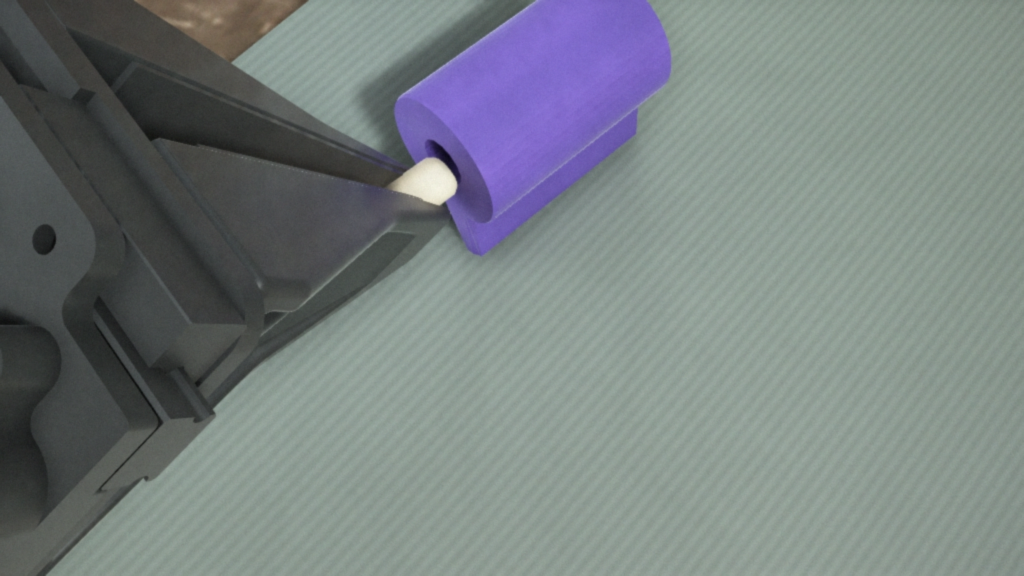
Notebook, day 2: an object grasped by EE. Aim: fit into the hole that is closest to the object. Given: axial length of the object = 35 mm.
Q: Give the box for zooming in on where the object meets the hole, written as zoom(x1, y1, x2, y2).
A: zoom(390, 130, 490, 230)
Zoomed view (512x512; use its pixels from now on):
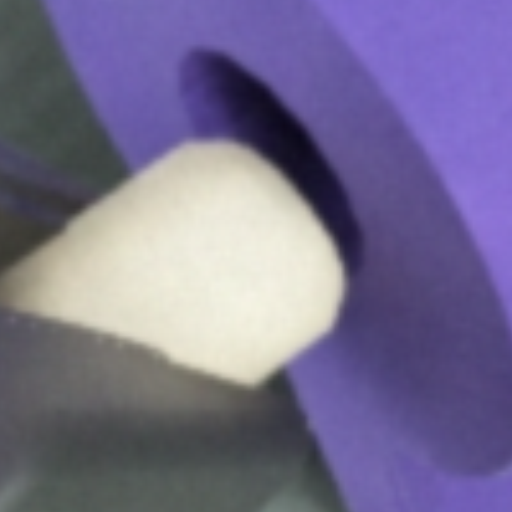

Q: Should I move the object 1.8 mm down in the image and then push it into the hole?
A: Not yet. That move goes the wrong way. Move the object 1.8 mm up in the image. Then guide it straight in.
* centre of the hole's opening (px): (269, 164)
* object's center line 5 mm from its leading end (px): (178, 296)
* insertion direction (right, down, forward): [0.74, -0.60, 0.31]
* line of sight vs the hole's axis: 71°
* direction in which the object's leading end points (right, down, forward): [0.75, -0.59, 0.30]
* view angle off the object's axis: 71°
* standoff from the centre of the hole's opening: 0.6 mm
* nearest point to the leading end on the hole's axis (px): (256, 174)
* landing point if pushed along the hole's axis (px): (304, 204)
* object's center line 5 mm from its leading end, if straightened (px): (179, 297)
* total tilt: 1°
